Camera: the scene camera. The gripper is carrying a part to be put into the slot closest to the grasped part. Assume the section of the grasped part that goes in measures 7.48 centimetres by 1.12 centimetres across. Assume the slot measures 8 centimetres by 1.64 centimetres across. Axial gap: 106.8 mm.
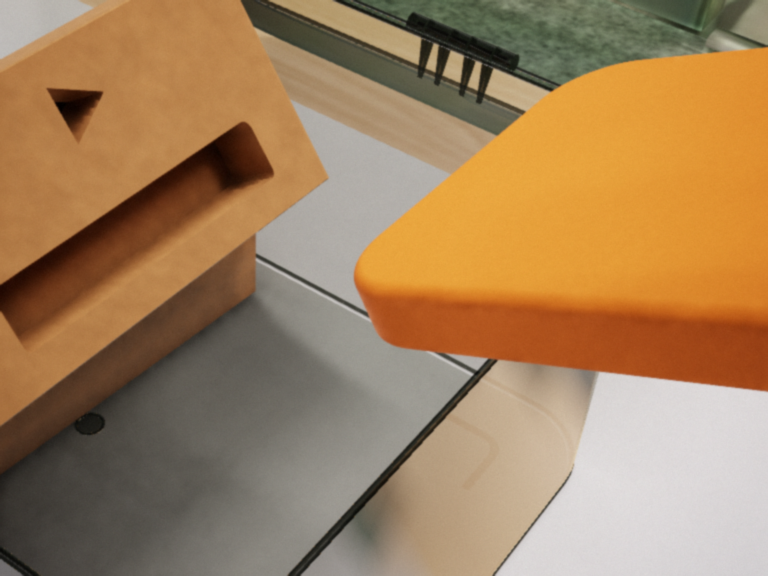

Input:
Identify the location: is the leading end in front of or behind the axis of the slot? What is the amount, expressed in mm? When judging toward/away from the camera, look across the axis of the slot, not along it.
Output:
0.4 mm behind
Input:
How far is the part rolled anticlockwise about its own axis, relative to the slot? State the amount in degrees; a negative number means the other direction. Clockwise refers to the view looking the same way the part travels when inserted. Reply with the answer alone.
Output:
1
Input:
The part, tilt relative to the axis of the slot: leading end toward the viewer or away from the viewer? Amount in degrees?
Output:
2 degrees toward
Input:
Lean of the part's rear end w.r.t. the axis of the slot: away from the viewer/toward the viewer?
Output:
away
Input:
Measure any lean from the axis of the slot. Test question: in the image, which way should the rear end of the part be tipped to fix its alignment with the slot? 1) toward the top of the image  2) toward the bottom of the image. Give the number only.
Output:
1
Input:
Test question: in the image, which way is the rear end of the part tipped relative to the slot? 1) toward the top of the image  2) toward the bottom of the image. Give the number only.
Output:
2
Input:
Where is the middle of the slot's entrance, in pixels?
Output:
(144, 228)
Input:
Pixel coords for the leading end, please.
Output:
(470, 191)
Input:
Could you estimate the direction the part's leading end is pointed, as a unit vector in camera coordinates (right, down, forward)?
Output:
[-0.69, -0.05, 0.73]
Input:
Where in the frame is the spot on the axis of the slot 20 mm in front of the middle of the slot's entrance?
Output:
(191, 223)
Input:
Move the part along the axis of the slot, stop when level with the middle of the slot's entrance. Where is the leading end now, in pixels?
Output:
(146, 228)
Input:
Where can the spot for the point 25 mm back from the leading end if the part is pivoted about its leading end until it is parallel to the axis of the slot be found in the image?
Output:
(585, 178)
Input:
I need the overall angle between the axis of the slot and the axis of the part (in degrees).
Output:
5
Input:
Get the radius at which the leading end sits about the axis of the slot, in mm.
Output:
0.4
